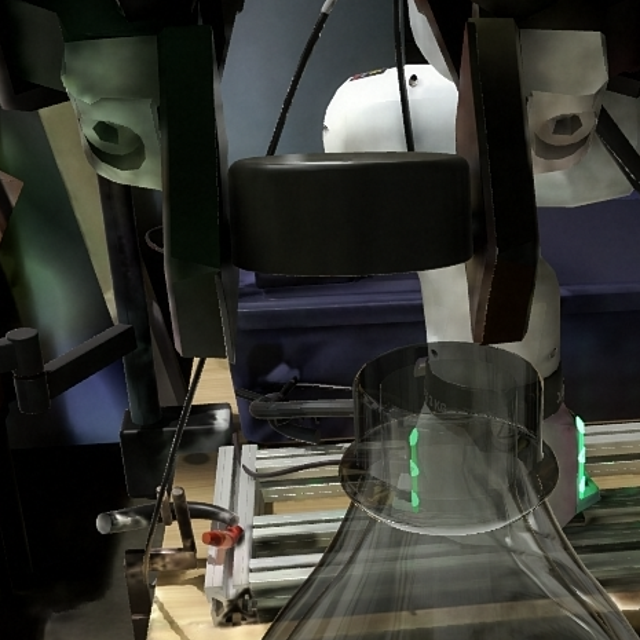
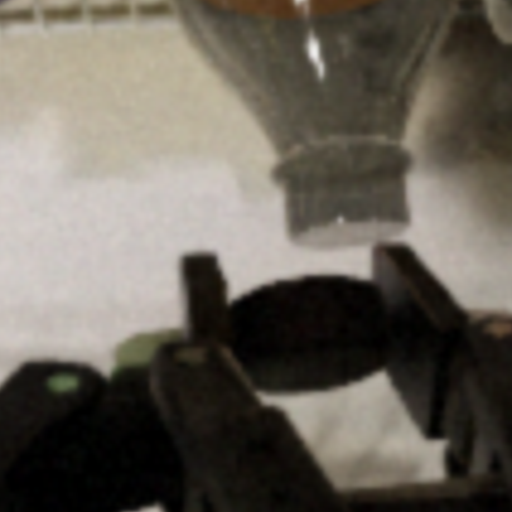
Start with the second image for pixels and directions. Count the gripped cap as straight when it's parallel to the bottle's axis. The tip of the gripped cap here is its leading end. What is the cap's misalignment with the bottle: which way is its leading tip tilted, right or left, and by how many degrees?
Left, 4 degrees

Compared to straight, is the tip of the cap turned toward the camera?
No

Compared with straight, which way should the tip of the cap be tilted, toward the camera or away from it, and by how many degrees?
Toward the camera, 12°

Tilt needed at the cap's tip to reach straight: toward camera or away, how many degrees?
Toward, 12°

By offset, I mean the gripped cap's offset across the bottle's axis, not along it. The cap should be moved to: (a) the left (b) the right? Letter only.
b

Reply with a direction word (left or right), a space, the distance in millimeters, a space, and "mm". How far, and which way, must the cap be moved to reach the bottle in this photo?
right 10 mm

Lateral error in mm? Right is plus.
-10 mm

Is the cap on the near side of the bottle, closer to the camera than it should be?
Yes
